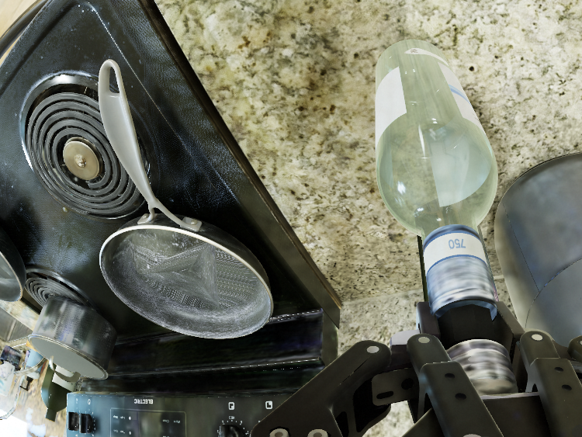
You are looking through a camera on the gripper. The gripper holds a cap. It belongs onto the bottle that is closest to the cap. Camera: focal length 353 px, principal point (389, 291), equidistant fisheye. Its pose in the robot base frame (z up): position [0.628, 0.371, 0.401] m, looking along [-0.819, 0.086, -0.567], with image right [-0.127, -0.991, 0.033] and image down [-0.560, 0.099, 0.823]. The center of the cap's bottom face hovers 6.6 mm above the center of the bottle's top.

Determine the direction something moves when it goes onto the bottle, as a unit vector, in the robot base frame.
[0.00, 0.00, -1.00]

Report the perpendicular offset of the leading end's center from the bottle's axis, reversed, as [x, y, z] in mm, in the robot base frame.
[-1.7, 0.3, 0.0]

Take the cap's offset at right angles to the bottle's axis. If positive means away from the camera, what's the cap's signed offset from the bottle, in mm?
-1.7 mm

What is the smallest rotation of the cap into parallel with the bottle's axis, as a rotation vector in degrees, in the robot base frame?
[1, -16, 0]

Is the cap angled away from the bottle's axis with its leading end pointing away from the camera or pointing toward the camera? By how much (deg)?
16.1 deg away

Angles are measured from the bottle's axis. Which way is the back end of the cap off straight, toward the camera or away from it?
Toward the camera, by 16.1°.

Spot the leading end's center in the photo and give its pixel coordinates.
(473, 363)

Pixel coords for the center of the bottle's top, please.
(470, 350)

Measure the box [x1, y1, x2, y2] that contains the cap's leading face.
[436, 338, 509, 384]

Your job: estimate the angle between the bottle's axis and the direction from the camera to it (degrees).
66.3

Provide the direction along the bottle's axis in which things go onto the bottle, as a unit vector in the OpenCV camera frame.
[-0.03, -0.82, 0.57]

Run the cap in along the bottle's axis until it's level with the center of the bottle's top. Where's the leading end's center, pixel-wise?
(471, 348)
